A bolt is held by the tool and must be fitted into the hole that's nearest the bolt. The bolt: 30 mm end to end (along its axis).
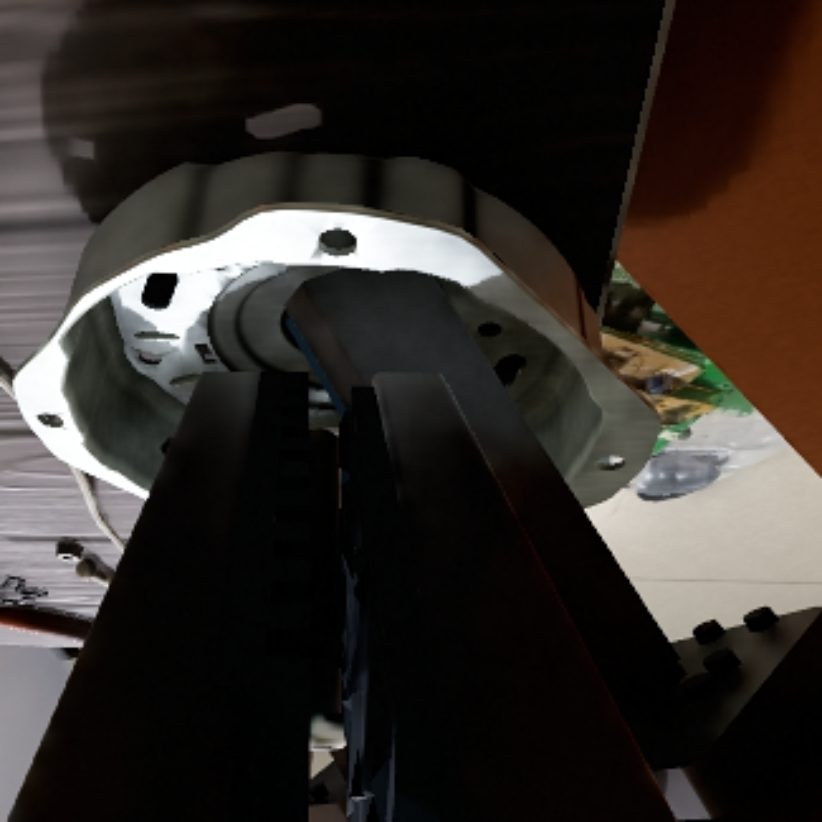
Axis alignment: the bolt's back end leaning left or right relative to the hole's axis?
right

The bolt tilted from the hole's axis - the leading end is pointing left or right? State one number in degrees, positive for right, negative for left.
-5

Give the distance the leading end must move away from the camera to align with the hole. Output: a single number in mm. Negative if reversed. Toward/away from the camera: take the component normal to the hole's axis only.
2

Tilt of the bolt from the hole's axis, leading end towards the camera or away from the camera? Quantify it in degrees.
towards, 5°

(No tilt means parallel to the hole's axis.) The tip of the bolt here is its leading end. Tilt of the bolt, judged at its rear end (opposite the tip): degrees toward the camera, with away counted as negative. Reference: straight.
-5°
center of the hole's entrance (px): (337, 242)
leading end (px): (318, 434)
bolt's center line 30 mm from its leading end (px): (316, 745)
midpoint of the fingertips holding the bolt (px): (318, 500)
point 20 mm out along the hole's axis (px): (324, 389)
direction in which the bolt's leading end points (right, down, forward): [0.01, -0.94, 0.35]
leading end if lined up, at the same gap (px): (319, 443)
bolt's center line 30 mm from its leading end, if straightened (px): (289, 740)
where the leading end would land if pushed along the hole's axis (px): (336, 230)
